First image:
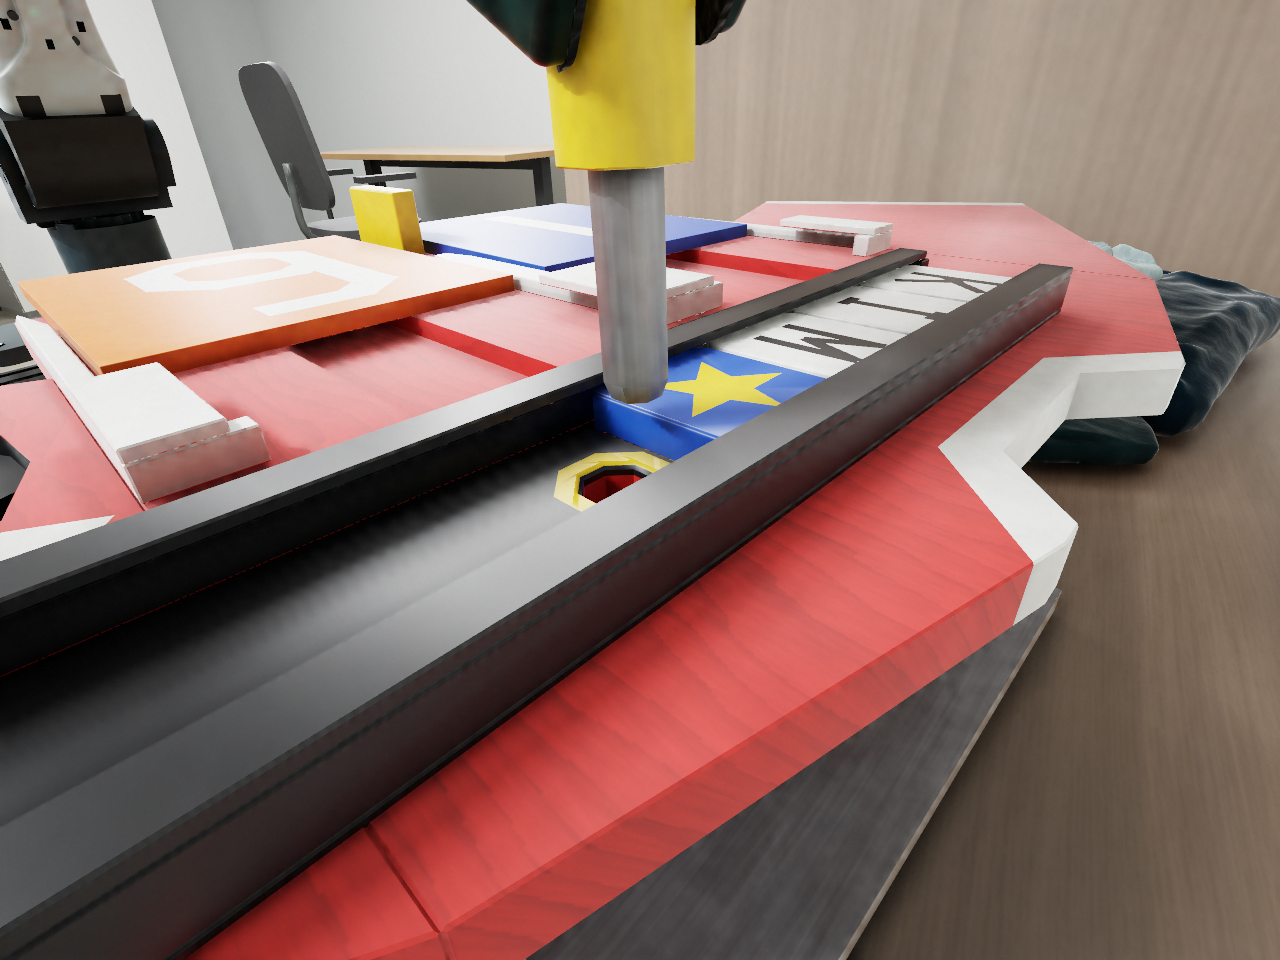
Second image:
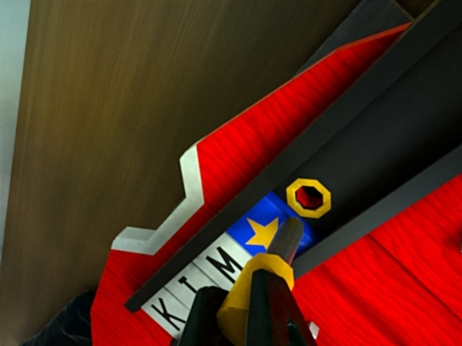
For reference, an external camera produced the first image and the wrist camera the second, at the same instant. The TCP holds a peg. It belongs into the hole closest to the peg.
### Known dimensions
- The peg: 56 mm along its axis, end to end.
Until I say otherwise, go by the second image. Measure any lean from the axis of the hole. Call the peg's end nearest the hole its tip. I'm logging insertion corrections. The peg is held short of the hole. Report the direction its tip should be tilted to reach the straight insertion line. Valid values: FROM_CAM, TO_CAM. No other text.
TO_CAM
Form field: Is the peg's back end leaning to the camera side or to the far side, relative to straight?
The back end leans 2° to the camera side.
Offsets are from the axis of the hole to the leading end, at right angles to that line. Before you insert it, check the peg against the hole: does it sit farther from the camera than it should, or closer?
Farther
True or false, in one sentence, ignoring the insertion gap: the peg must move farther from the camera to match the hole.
False, it must not move farther from the camera.
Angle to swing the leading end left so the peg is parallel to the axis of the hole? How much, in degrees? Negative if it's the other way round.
0
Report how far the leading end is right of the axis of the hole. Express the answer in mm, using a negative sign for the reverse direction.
0
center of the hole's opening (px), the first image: [618, 481]
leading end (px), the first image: [636, 394]
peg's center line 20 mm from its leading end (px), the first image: [629, 249]
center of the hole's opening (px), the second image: [308, 198]
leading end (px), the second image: [294, 224]
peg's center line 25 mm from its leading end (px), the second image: [275, 263]
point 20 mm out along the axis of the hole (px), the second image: [294, 226]
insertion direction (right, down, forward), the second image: [0.40, -0.46, 0.79]
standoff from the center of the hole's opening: 11 mm
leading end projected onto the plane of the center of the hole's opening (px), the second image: [301, 209]
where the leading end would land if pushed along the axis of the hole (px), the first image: [638, 461]
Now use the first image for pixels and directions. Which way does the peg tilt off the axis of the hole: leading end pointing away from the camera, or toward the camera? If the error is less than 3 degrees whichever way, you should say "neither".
neither
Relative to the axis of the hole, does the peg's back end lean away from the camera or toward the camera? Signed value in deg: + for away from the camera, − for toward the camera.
-1
